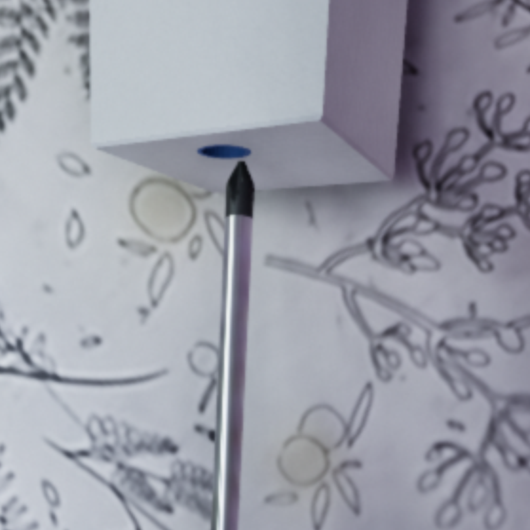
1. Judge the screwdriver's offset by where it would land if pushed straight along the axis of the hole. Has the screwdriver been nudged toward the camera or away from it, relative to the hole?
Toward it
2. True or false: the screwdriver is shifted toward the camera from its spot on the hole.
True
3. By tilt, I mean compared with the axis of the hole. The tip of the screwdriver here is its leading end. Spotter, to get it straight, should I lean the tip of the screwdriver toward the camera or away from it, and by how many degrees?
Toward the camera, 7.2°
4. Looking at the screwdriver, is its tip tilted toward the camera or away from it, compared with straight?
away
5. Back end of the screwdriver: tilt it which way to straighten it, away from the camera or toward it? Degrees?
Away from the camera, 7.2°
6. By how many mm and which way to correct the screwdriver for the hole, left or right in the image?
2.5 mm left
